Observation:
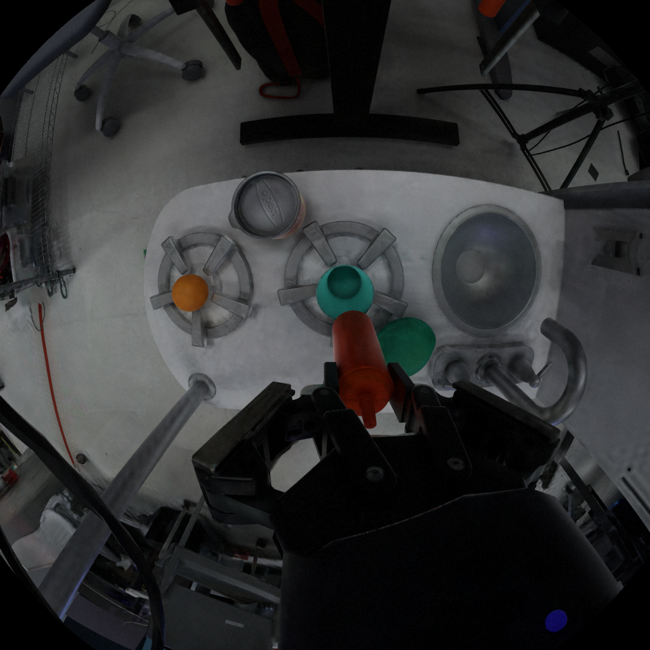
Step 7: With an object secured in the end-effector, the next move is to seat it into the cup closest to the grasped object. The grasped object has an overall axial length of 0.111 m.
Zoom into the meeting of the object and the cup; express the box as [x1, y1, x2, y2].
[240, 200, 490, 450]
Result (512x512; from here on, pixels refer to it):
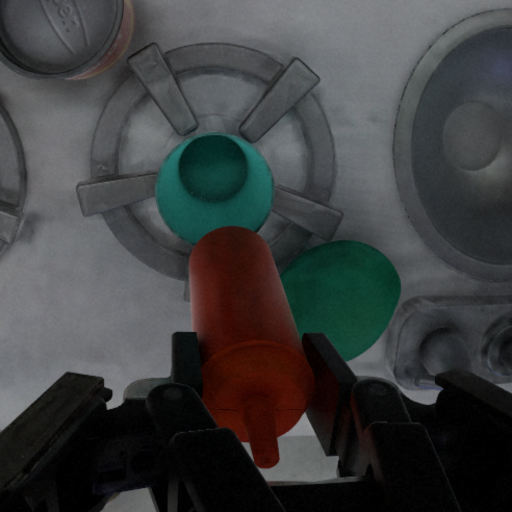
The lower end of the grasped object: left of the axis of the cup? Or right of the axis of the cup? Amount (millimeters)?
7.1 mm right
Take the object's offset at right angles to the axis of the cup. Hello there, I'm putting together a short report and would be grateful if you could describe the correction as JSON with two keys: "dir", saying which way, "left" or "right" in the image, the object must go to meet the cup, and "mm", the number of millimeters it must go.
{"dir": "left", "mm": 7.1}
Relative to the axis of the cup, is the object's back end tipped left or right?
right
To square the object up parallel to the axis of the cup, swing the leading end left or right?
right
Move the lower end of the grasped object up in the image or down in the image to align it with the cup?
up
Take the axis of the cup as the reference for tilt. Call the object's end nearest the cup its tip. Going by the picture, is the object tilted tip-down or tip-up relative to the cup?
tip-up
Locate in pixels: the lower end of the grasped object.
[230, 264]
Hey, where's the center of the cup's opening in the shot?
[215, 192]
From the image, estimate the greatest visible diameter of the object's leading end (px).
84
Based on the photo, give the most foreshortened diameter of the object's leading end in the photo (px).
75
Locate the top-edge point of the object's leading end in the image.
[232, 225]
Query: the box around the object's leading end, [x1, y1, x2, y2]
[189, 225, 272, 300]
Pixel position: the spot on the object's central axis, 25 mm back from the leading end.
[236, 292]
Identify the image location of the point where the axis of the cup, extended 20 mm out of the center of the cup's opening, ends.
[215, 202]
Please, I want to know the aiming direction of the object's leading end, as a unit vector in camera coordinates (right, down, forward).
[0.01, -0.42, 0.91]
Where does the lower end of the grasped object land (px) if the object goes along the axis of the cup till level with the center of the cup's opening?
[230, 262]
